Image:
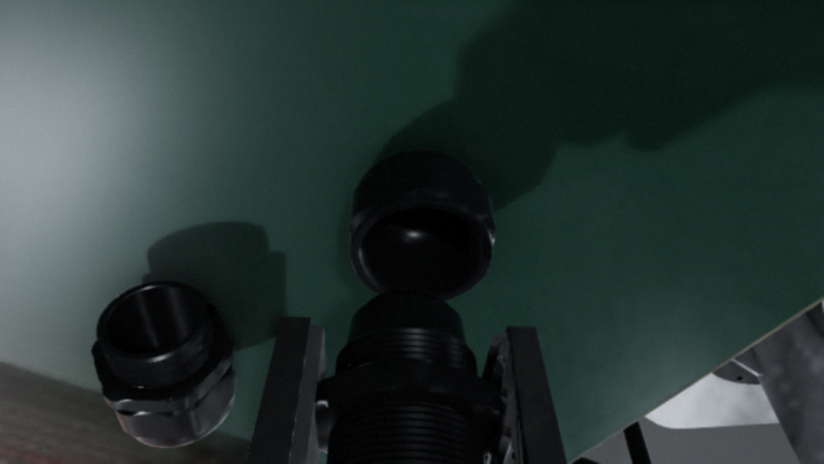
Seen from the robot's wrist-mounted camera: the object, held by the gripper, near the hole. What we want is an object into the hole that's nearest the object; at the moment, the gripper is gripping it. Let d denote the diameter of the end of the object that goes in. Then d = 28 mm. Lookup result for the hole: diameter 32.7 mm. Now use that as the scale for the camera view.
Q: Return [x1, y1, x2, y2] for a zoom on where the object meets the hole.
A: [210, 64, 610, 464]
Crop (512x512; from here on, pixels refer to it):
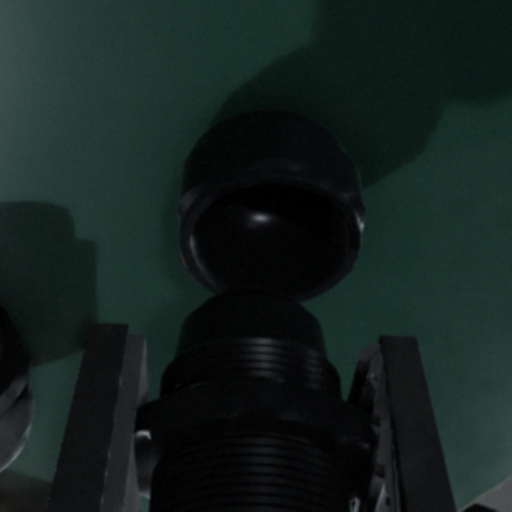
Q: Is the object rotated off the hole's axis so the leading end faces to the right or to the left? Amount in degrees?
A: 1 deg right
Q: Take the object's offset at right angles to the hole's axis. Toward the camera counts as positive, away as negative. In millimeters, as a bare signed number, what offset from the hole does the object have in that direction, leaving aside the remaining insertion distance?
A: -1.5
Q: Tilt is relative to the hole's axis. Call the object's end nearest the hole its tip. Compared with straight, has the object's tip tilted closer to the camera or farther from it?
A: Closer to the camera.
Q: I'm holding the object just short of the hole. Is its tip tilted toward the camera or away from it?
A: Toward the camera.
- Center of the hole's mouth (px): (270, 246)
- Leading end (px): (251, 317)
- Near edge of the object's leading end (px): (250, 282)
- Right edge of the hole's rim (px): (350, 244)
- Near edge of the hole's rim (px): (269, 184)
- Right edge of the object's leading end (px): (310, 316)
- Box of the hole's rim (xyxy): [191, 185, 349, 299]
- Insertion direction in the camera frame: [-0.01, -0.67, 0.74]
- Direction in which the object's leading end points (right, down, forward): [0.00, -0.75, 0.66]
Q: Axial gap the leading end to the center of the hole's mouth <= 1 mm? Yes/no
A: No
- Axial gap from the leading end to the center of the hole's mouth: 17.9 mm
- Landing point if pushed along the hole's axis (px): (250, 251)
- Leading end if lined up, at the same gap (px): (272, 311)
